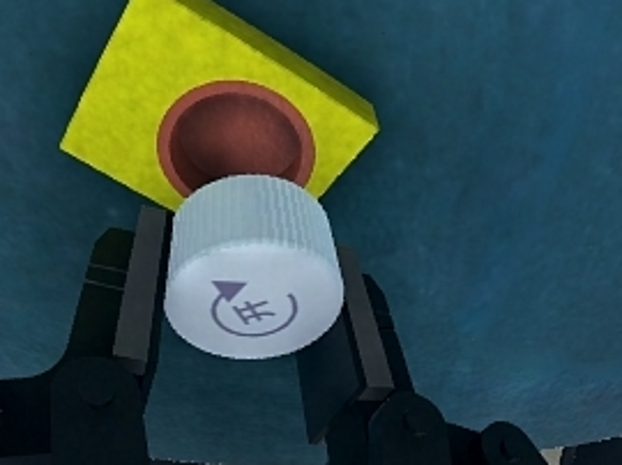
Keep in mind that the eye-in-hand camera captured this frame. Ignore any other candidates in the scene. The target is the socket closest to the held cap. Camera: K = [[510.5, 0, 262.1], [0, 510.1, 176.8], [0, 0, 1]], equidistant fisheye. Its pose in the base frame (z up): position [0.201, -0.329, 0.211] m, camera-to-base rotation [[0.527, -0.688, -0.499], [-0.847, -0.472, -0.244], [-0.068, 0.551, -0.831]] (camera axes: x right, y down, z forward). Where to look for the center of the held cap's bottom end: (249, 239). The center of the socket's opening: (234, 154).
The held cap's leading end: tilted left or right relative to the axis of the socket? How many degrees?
Left, 7.6°

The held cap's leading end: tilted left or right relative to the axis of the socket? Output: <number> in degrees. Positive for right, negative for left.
-7.6

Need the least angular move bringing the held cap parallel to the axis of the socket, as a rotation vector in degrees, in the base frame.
[-7, -3, 0]

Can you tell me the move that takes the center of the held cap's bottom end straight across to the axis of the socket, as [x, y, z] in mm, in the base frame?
[-1.8, 6.2, 0.0]

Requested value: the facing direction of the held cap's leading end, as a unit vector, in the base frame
[-0.05, 0.12, -0.99]

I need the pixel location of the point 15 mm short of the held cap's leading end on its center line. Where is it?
(253, 295)

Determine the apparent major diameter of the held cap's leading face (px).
160 px

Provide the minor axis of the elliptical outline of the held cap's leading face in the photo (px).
119 px

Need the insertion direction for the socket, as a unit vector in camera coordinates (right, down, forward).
[0.07, -0.55, 0.83]

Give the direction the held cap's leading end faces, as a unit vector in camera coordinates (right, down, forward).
[-0.06, -0.57, 0.82]

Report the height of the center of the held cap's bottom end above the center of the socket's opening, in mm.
29.3 mm

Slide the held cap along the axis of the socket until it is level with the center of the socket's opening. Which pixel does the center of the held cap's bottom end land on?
(260, 161)

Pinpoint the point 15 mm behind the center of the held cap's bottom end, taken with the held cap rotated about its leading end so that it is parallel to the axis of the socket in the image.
(242, 294)
